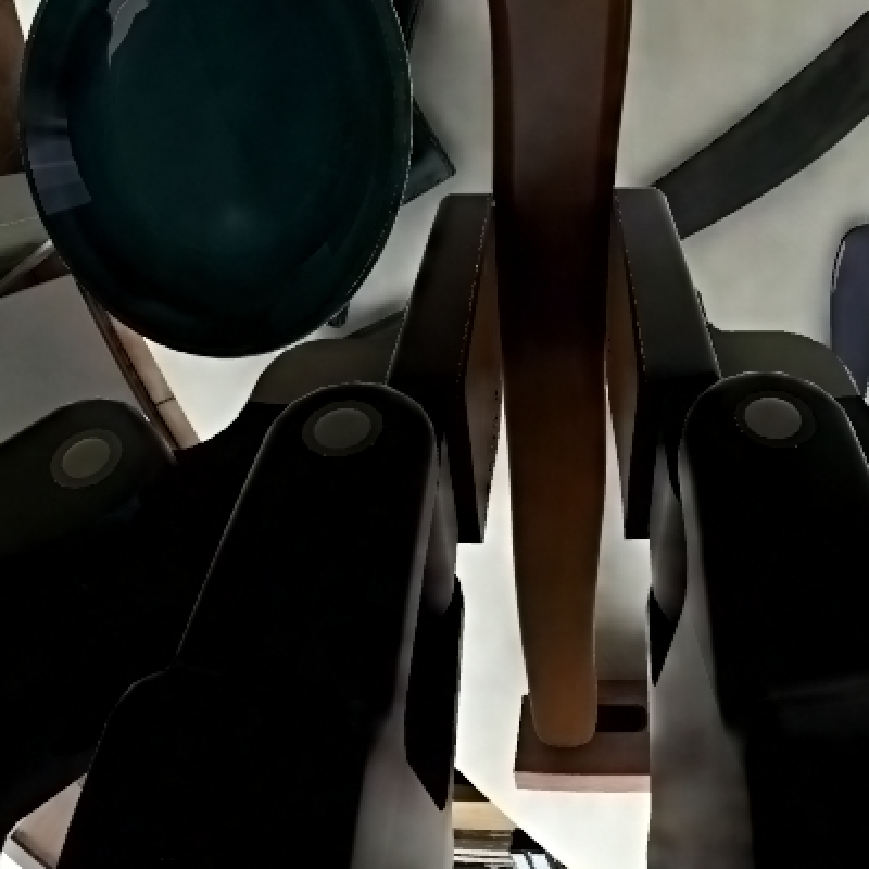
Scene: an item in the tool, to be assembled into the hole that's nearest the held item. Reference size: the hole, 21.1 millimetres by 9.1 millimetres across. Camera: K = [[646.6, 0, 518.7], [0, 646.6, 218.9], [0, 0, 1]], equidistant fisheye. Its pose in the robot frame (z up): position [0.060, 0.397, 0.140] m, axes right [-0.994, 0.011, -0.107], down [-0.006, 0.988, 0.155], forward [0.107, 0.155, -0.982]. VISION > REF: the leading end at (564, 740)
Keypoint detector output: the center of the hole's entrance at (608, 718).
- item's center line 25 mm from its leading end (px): (565, 715)
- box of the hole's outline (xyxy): [576, 706, 641, 730]
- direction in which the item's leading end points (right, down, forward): [0.05, 0.90, 0.43]
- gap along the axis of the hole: 0.4 mm
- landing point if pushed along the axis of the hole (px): (564, 740)
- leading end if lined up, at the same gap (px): (608, 718)
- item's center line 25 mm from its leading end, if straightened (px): (566, 714)
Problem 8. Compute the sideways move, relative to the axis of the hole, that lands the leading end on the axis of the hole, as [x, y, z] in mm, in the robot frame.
[-13.7, -2.4, -8.3]
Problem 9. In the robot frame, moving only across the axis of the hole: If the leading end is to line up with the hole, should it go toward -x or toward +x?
-x
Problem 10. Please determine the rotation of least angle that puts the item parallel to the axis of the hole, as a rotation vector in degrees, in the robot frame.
[0, 0, 0]
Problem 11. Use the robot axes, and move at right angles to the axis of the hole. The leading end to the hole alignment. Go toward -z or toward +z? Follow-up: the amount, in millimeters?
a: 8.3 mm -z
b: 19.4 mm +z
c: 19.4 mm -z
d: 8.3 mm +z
a
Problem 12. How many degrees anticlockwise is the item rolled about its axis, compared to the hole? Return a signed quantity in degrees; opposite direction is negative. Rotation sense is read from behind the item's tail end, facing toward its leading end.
3
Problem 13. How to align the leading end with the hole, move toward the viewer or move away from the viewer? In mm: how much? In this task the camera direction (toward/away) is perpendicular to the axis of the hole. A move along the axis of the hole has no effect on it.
9.5 mm away
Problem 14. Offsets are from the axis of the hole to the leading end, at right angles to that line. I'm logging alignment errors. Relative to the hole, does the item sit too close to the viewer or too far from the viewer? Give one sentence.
It sits too close to the viewer.
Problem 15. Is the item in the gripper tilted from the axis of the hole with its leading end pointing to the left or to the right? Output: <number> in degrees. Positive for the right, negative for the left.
0
